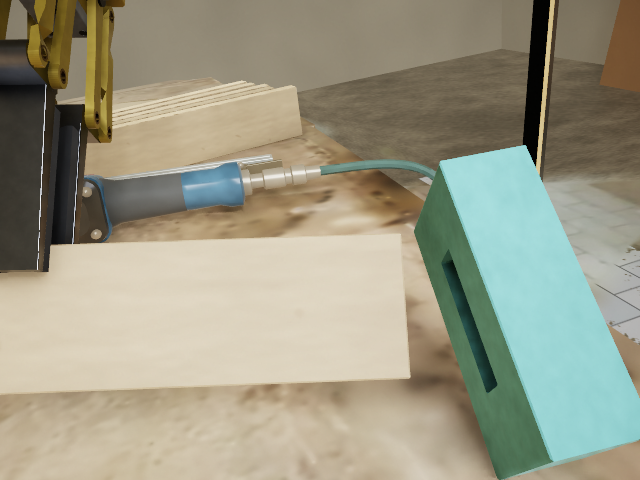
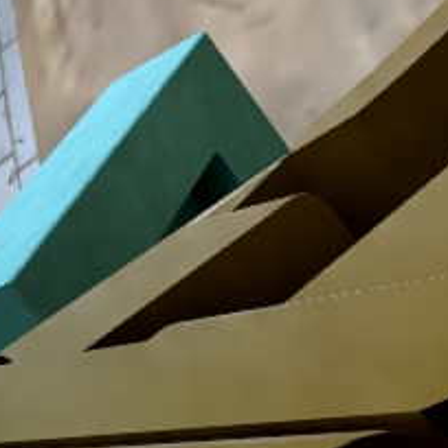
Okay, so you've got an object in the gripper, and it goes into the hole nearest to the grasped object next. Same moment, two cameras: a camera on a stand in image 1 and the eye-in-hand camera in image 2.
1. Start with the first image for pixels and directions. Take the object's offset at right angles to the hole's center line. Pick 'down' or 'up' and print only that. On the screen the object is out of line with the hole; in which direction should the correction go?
down
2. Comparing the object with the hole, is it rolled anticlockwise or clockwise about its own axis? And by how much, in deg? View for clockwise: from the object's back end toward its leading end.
13 degrees clockwise
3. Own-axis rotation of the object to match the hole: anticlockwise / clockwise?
Anticlockwise
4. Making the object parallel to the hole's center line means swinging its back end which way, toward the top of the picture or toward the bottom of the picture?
Down
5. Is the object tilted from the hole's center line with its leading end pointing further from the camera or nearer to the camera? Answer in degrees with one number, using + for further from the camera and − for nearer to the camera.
-5
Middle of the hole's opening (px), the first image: [467, 319]
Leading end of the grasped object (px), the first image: [403, 305]
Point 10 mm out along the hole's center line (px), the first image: [443, 325]
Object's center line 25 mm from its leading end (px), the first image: [340, 308]
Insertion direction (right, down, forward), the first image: [0.97, -0.19, 0.14]
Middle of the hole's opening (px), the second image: [195, 234]
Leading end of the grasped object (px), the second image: [251, 215]
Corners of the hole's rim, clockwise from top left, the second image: [216, 150], [248, 193], [170, 331], [131, 283]
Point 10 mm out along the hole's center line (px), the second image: [225, 221]
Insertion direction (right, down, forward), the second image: [-0.75, 0.33, 0.57]
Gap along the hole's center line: 24 mm
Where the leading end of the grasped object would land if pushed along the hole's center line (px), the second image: [172, 250]
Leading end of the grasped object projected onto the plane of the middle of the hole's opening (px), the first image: [460, 293]
